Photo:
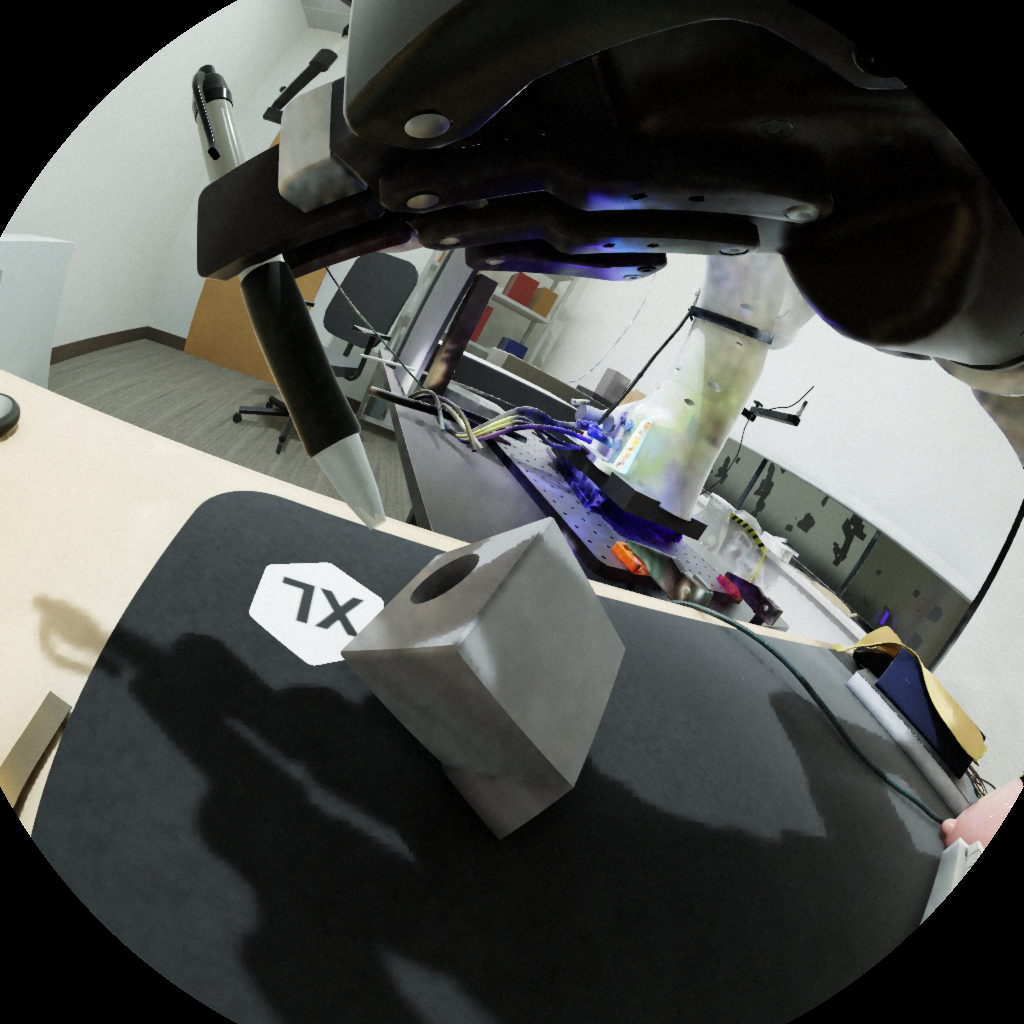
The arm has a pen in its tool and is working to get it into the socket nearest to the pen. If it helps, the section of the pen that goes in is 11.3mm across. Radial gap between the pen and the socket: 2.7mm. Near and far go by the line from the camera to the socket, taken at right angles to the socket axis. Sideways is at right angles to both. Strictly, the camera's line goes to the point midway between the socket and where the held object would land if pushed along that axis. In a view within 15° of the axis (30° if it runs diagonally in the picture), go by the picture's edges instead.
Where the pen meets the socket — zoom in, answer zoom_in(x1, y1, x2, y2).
zoom_in(250, 350, 620, 720)
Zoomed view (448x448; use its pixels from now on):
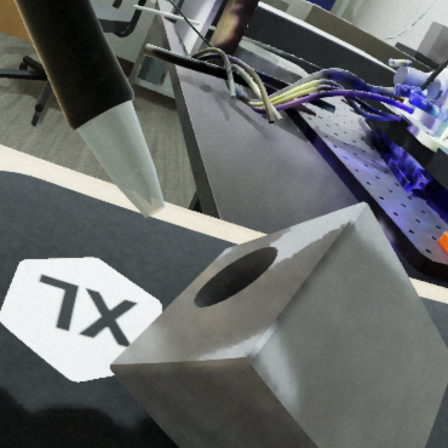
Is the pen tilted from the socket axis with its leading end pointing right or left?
Left
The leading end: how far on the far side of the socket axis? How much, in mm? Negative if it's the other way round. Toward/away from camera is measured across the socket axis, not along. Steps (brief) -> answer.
Leading end at (155, 212), socket at (235, 276)
Gap along the axis ≈ 16.2 mm
Pushed straight in, it lands at (211, 294)
Its miss has a component of 1.9 px toward the camera
Scale that way ≈ 1.7 px/mm
Offset = 1.9 / 1.7 = 1.1 mm
=> -1.1
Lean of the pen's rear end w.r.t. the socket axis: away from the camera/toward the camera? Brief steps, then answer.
If it were straight, the pen would be seen about 85° from end-on
It's seen about 82° from end-on
Its rear end leans 85 - 82 = 3° toward the camera, so its leading end points away from the camera
=> Toward
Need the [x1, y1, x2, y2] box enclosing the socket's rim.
[193, 246, 278, 307]
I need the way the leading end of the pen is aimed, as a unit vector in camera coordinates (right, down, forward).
[0.42, 0.87, 0.26]
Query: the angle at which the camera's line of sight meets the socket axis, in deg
74°
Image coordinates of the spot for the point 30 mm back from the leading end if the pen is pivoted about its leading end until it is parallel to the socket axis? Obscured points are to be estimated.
(59, 51)
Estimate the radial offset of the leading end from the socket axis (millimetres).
5.1 mm
